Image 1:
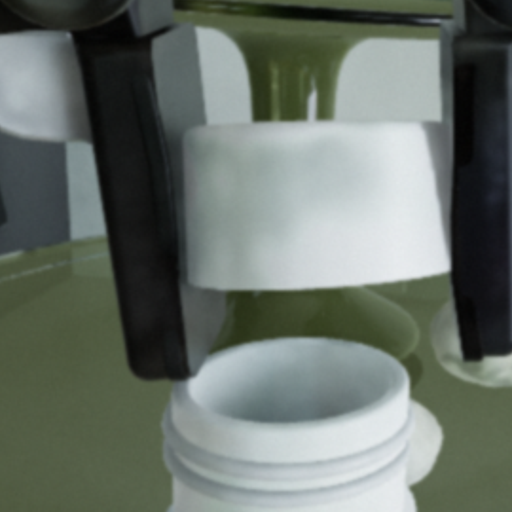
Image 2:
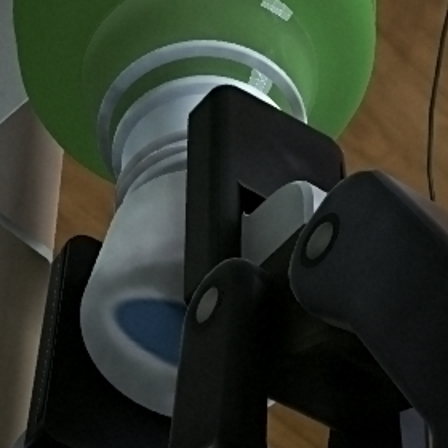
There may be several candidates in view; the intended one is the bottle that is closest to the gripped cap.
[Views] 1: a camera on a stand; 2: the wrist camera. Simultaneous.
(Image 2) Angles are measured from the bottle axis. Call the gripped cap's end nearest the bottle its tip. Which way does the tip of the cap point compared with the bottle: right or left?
Right
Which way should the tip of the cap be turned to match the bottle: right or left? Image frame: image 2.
Left
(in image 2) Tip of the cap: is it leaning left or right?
Right.
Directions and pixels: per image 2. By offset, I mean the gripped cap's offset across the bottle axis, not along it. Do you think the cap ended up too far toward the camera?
Yes
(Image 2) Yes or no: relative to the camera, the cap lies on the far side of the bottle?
No
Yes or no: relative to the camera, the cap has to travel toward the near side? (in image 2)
No
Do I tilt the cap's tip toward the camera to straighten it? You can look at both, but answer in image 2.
Yes.
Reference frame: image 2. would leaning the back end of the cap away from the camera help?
yes
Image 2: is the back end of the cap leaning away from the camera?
no
